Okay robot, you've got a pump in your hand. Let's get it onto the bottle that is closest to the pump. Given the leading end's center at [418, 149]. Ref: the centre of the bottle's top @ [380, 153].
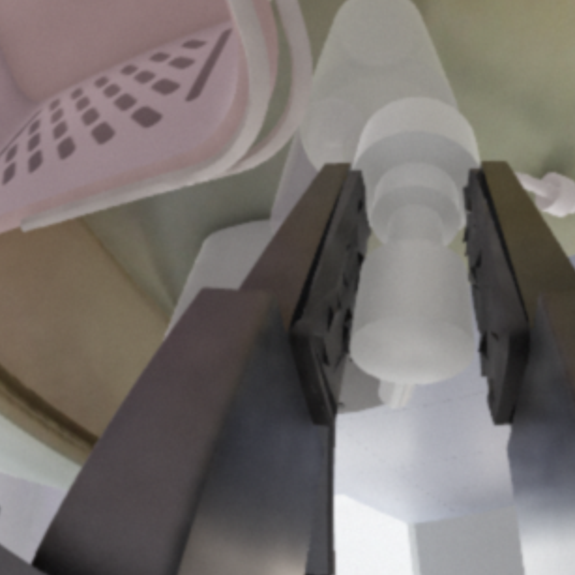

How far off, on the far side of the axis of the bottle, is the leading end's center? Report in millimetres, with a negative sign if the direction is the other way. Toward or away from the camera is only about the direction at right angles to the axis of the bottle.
-9.8

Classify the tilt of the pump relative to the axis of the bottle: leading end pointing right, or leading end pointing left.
right

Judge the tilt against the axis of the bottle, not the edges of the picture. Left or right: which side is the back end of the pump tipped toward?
Left

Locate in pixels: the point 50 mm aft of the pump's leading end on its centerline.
[408, 358]

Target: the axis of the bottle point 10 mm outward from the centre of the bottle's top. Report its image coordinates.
[381, 175]

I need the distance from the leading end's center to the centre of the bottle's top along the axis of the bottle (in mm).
16.2 mm

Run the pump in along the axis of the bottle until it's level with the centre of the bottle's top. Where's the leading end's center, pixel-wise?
[412, 116]

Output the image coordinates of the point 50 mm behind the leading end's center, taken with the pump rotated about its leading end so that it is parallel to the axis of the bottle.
[454, 354]
